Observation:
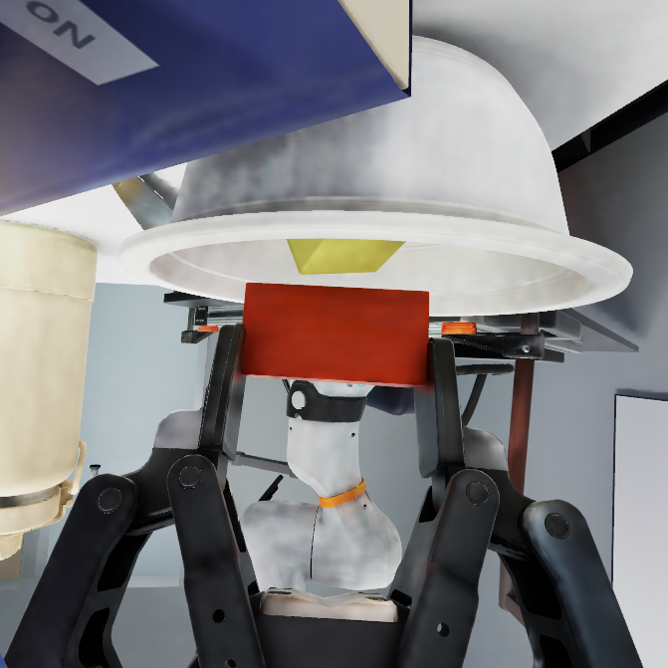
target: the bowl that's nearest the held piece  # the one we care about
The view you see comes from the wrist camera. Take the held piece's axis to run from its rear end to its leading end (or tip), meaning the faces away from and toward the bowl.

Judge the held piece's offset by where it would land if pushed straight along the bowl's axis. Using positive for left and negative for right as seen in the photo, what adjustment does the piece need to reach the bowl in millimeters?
-7 mm
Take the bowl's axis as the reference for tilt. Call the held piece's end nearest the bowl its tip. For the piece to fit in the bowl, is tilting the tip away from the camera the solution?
No
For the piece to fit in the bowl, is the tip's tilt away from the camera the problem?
Yes
